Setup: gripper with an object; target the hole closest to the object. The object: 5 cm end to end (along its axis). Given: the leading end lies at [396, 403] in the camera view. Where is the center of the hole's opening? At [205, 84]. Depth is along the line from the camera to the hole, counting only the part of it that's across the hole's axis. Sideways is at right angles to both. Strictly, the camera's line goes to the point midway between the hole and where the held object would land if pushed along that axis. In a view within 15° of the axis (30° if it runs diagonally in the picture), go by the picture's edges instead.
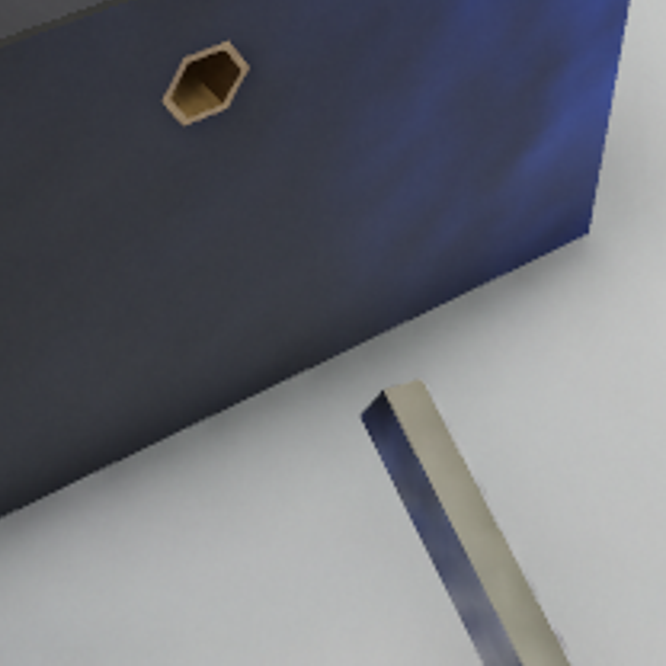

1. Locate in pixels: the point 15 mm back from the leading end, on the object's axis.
[494, 594]

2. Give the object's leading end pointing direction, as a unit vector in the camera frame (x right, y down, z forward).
[-0.43, -0.72, 0.55]

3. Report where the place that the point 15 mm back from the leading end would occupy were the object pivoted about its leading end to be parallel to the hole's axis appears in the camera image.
[536, 558]

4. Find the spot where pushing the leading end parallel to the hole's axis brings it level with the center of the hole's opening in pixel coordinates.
[155, 135]

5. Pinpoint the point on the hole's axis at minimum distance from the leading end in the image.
[452, 345]

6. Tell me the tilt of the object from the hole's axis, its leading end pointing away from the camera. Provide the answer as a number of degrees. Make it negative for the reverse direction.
-2

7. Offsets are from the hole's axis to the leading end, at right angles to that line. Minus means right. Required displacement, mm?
-5.3 mm

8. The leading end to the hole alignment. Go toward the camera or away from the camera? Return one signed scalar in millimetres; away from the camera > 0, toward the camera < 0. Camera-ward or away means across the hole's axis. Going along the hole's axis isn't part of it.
-0.5

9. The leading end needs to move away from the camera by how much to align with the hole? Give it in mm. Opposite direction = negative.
-0.5

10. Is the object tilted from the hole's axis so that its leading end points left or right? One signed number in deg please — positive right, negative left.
13

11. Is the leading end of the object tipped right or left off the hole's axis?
Right
